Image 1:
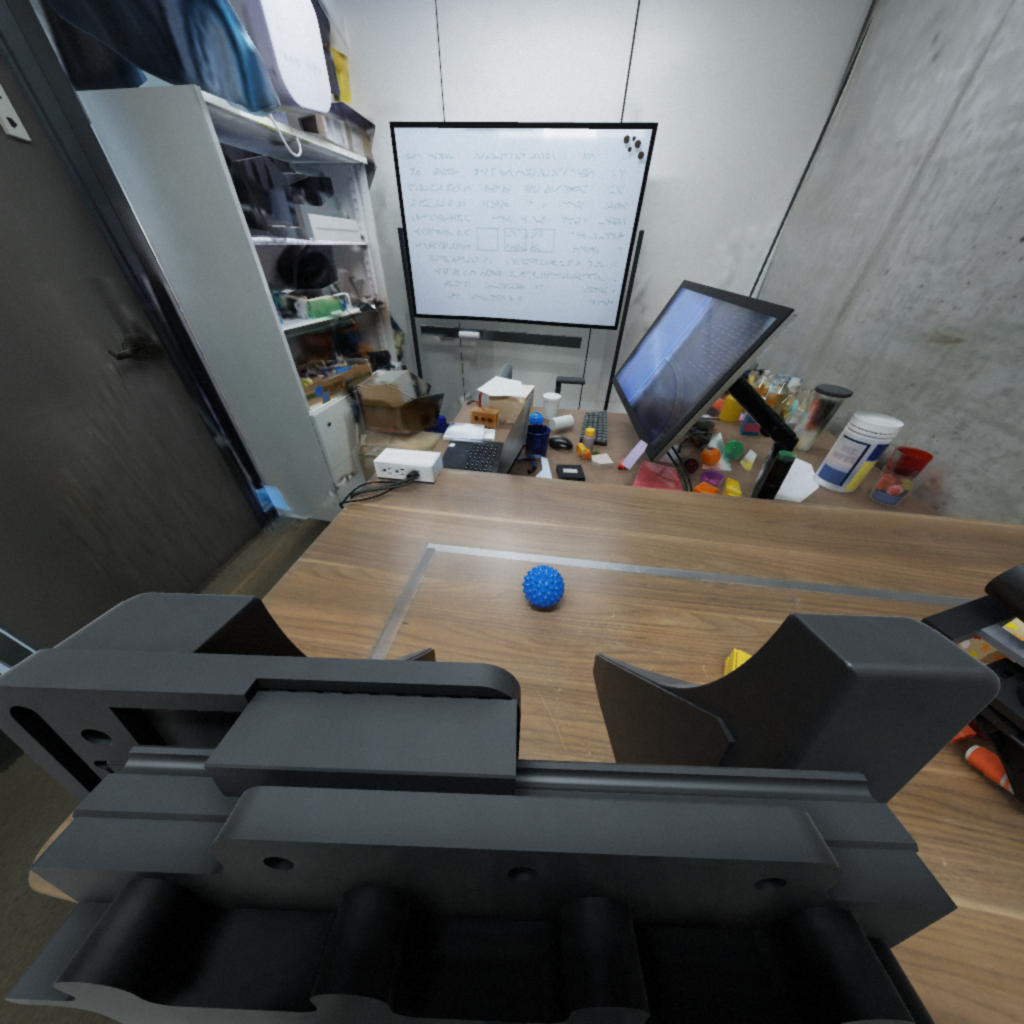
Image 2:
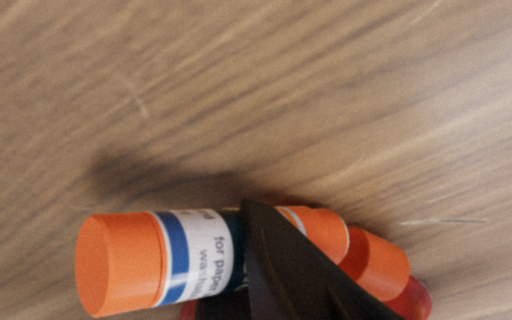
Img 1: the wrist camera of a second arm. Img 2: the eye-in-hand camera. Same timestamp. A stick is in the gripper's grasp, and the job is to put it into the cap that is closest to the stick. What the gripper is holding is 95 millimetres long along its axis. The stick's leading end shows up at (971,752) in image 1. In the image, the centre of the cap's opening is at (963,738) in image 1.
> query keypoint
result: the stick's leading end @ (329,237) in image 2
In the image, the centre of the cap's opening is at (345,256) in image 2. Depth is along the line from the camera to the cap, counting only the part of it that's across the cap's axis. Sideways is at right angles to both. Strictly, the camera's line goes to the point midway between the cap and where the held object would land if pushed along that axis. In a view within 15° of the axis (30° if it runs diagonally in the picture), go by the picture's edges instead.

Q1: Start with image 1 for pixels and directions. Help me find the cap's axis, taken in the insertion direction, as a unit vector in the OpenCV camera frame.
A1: [-0.15, -0.61, 0.77]
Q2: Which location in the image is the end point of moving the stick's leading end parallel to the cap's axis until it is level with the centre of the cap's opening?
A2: (958,739)
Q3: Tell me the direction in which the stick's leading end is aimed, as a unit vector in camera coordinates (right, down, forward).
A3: [-0.20, -0.26, 0.94]
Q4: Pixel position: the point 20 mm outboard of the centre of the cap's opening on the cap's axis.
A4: (984,758)
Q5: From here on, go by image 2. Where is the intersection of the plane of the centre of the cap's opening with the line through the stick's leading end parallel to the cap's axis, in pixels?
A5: (350,246)
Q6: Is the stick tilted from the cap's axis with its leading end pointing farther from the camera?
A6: Yes
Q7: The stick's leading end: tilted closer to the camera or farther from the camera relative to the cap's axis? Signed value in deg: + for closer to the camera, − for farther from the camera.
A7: -13
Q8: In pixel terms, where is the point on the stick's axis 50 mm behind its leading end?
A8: (231,248)
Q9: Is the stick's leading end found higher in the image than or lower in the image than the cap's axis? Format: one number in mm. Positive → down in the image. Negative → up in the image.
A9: -4.5
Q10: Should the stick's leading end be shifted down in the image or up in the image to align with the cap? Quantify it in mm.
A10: Down, 4.5 mm
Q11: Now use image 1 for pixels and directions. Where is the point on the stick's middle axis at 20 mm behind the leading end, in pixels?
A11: (999,769)
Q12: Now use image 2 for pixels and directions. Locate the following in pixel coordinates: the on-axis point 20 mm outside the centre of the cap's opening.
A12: (310,241)
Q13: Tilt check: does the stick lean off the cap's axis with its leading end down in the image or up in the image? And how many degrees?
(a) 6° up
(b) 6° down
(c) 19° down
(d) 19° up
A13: d
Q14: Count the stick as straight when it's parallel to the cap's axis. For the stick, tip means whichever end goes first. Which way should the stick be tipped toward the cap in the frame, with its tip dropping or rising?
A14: dropping
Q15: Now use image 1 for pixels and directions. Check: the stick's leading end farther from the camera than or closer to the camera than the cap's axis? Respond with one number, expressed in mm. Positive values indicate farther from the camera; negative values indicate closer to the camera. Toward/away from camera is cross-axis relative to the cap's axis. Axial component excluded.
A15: -0.7
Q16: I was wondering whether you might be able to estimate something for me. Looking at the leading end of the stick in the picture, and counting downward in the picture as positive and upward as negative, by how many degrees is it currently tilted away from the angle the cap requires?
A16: +19°
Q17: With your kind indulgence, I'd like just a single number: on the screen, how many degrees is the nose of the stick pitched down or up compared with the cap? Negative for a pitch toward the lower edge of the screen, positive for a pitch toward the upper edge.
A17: -19°
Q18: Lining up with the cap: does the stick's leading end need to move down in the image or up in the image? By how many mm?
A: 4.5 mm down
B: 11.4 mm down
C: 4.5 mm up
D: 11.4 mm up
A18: C
